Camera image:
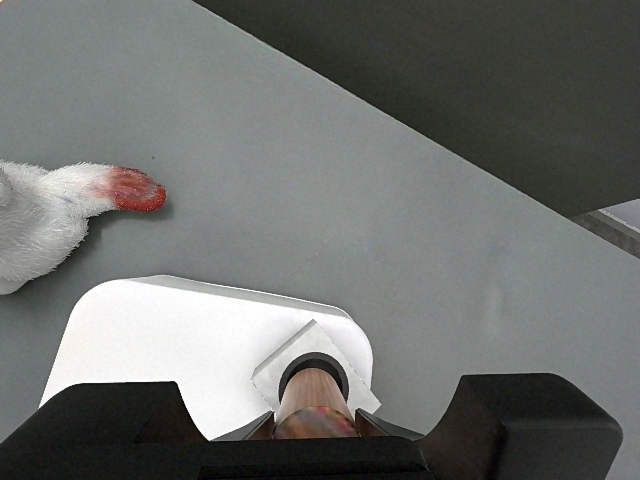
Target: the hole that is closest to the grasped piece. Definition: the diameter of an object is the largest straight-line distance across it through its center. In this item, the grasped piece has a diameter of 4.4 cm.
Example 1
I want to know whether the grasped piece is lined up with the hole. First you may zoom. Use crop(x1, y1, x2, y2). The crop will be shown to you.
crop(220, 290, 410, 480)
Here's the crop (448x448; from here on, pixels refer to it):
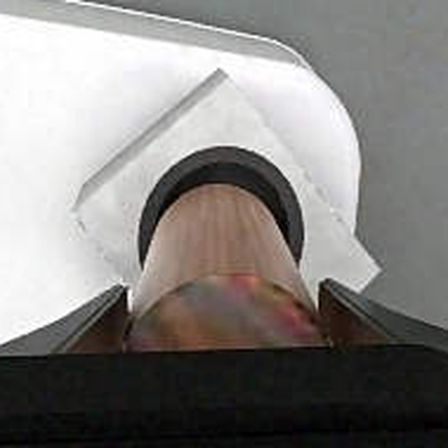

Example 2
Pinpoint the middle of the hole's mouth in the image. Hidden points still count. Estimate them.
x=222, y=235

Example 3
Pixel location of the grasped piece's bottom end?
x=217, y=257

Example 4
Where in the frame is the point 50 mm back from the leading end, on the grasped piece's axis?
x=221, y=316

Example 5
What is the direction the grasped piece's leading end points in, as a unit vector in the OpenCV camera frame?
[-0.05, 0.29, 0.95]

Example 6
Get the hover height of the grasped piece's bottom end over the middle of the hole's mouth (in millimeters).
3.4 mm

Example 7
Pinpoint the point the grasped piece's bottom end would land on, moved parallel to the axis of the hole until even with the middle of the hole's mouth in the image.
x=216, y=253

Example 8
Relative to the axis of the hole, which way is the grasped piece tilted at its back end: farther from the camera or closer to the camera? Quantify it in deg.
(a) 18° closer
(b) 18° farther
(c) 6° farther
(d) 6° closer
d

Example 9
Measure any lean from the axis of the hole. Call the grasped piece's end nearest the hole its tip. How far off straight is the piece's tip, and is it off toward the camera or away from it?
6°, away from the camera

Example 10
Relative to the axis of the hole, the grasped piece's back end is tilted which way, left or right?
left

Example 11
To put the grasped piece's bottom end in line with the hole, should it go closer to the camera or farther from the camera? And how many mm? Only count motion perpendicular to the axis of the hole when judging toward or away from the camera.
closer, 4.6 mm

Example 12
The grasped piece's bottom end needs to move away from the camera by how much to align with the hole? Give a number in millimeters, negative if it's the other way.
-4.6
